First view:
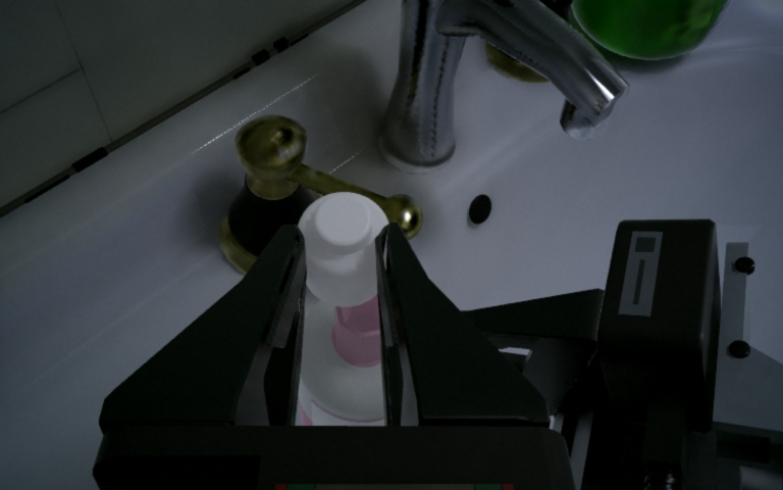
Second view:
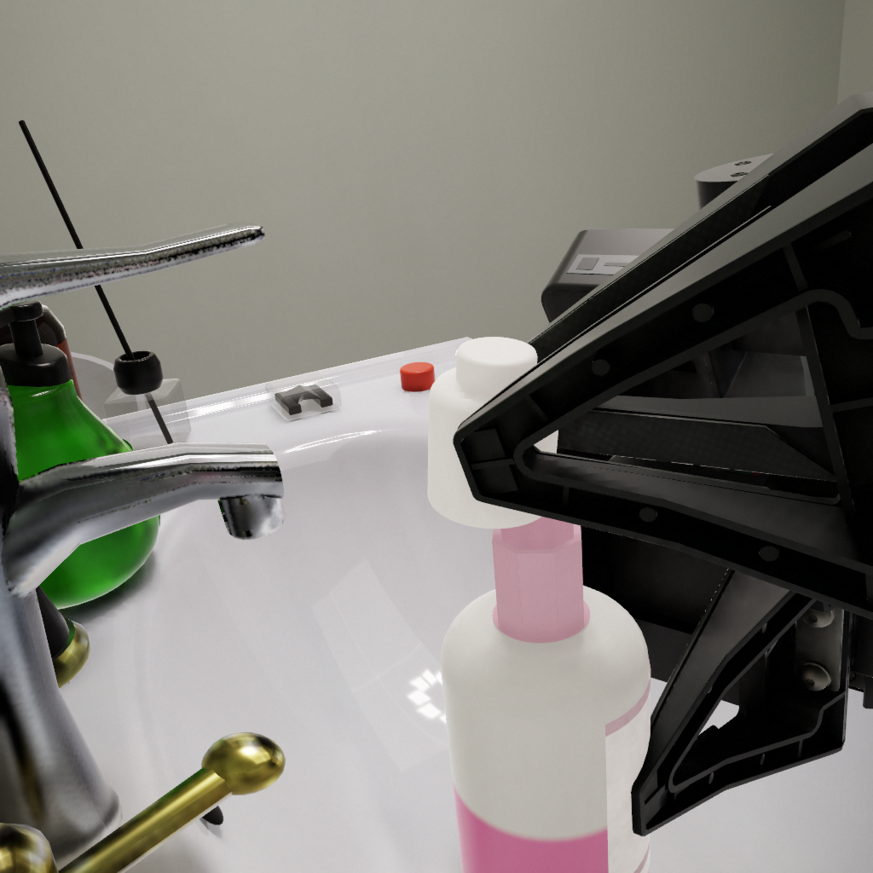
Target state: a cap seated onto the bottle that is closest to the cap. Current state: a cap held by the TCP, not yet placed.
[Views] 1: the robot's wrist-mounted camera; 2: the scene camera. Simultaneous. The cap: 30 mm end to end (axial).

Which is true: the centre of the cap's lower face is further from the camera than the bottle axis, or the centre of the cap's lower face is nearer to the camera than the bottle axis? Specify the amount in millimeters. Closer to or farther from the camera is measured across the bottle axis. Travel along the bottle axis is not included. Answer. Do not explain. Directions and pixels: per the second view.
4.2 mm nearer
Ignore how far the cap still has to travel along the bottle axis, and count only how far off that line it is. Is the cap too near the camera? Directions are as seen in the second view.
Yes
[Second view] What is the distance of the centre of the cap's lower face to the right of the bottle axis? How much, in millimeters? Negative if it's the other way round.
-8.7
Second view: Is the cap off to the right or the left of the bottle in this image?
The left
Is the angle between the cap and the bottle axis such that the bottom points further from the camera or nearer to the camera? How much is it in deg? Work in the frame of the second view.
4° further
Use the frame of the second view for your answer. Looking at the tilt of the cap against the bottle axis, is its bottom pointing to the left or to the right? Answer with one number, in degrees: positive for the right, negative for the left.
-6
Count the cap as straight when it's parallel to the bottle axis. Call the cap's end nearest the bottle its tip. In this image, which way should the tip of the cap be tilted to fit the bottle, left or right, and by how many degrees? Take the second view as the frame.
Right, 6 degrees
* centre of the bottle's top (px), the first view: (367, 308)
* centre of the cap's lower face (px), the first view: (345, 266)
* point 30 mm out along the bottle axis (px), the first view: (372, 254)
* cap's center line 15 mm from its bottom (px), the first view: (344, 243)
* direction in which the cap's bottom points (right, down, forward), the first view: [-0.04, 0.41, 0.91]
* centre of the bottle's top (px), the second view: (537, 531)
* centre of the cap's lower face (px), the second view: (489, 494)
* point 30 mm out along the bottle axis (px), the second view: (530, 388)
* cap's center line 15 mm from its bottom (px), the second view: (493, 423)
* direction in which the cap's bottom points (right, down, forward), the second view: [-0.02, 0.89, 0.46]
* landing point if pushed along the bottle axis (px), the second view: (493, 544)
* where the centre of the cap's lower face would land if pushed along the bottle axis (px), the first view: (345, 284)
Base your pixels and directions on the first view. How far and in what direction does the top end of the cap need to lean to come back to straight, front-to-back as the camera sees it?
7° away from the camera
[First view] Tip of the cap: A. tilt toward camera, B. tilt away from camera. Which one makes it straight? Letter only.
A
